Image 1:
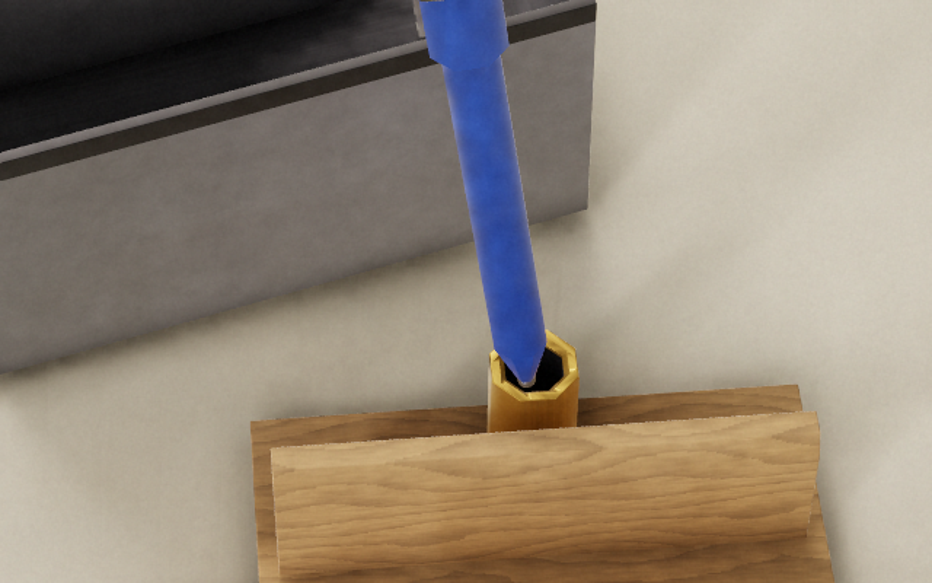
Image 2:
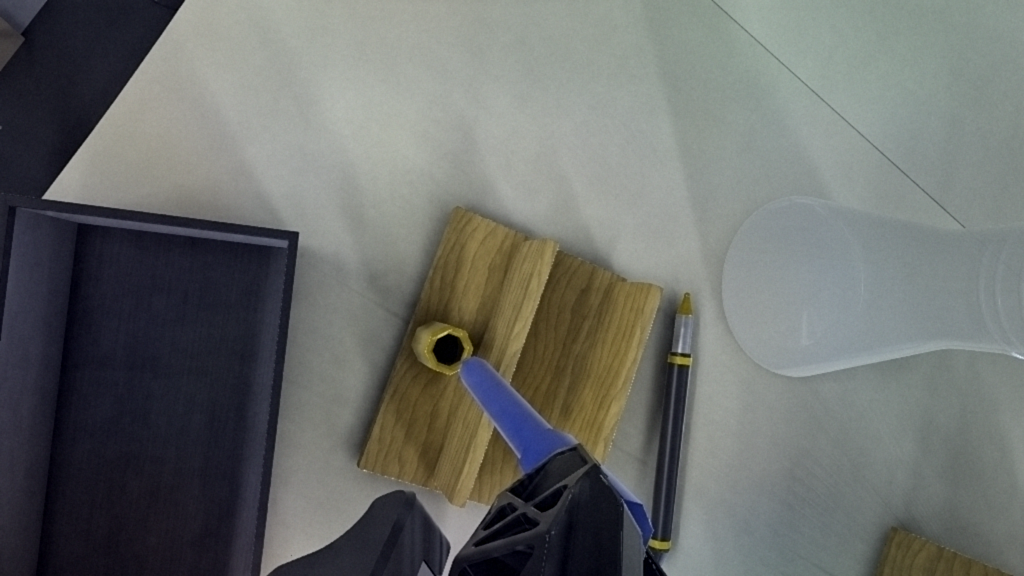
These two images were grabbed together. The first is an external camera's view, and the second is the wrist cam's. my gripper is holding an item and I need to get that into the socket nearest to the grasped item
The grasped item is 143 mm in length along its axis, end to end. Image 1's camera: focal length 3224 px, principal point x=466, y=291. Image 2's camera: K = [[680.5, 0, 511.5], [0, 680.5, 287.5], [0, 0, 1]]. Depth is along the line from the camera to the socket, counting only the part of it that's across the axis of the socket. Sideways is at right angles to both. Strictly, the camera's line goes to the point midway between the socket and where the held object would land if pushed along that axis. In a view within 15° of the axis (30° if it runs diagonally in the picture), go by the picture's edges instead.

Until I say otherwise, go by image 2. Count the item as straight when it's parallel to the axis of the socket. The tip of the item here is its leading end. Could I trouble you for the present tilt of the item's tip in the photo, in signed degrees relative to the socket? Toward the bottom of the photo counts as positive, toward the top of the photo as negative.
-7°

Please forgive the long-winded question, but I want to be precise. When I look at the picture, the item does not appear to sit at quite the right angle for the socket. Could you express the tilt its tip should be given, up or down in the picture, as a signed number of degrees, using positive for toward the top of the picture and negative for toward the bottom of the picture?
-7°

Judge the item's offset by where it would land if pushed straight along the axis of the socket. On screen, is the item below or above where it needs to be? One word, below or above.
below

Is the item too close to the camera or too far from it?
Too far

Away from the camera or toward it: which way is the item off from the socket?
away
